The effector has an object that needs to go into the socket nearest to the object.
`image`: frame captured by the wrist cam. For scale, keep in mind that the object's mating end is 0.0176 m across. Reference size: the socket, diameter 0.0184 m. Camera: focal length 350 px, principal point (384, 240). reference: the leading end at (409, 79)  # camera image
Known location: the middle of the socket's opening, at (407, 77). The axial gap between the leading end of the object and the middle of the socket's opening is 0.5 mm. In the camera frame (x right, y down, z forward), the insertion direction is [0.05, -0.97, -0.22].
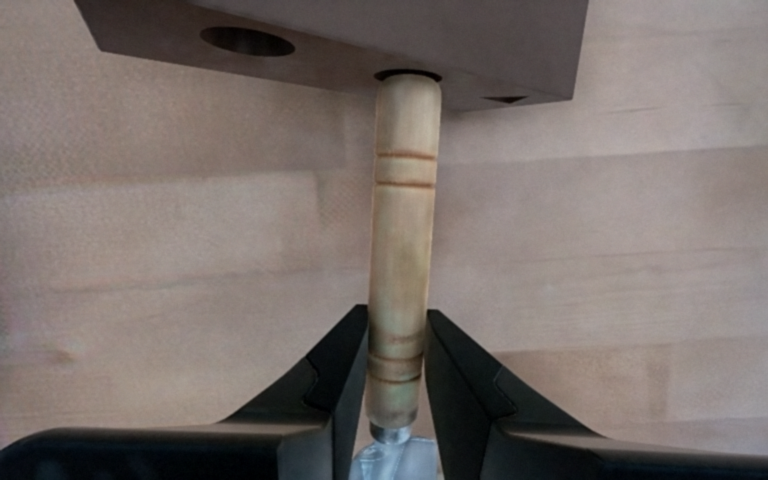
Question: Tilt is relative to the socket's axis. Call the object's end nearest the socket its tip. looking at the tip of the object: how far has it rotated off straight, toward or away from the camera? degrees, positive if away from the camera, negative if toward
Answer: +4.6°
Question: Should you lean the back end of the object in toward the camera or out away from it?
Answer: away
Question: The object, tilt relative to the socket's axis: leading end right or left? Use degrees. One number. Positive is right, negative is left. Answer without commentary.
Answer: -1.0
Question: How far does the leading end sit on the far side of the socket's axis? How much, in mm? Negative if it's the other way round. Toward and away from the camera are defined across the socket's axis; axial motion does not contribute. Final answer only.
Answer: 0.0
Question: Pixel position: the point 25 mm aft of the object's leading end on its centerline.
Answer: (404, 175)
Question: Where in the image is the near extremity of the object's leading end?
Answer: (410, 70)
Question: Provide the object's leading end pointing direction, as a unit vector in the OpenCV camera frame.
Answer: [0.04, -0.99, -0.14]
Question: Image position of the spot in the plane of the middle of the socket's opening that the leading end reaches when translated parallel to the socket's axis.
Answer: (409, 78)
